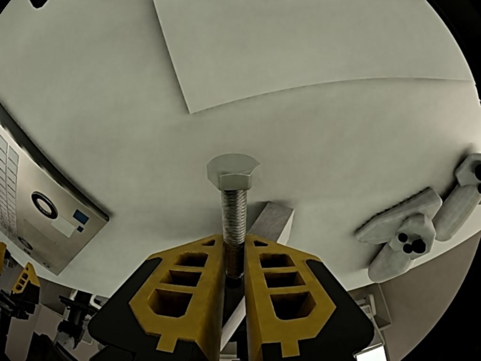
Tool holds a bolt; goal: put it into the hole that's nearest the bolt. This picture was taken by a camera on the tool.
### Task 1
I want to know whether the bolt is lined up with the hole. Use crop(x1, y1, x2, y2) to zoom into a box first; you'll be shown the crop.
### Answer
crop(200, 220, 300, 320)
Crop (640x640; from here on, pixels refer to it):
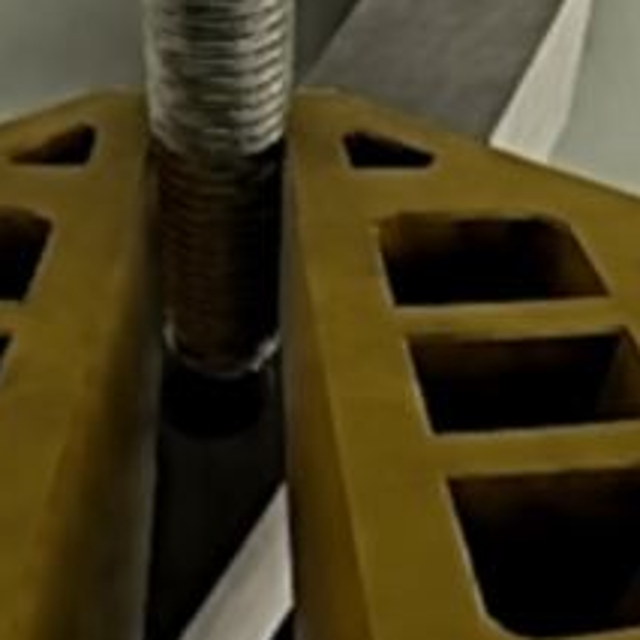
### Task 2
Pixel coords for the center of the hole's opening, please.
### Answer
(210,381)
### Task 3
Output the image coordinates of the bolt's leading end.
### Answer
(223,336)
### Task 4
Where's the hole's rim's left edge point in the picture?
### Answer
(148,392)
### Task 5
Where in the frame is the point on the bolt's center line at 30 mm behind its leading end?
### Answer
(219,76)
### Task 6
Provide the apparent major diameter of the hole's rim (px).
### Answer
126 px
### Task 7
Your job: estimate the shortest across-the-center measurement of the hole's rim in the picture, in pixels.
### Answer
109 px
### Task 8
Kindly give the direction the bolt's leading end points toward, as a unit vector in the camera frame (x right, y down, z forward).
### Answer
[-0.01, 0.87, 0.50]
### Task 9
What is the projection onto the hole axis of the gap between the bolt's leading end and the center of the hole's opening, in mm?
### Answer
4.6 mm
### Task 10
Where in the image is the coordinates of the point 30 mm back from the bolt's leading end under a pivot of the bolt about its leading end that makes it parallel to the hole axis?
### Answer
(187,125)
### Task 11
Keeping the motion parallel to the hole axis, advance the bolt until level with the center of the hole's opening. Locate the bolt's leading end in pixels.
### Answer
(228,359)
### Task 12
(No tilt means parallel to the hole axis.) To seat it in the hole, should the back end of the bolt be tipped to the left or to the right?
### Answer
left
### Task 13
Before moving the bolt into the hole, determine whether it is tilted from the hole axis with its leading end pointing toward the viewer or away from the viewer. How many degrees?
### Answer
toward, 7 degrees
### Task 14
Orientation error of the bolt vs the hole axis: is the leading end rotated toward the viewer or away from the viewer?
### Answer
toward
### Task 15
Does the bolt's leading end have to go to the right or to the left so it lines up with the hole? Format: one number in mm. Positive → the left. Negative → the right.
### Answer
+1.8
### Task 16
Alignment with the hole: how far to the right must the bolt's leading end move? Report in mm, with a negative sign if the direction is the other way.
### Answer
-1.8
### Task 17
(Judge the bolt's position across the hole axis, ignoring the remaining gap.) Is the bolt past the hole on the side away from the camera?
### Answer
Yes
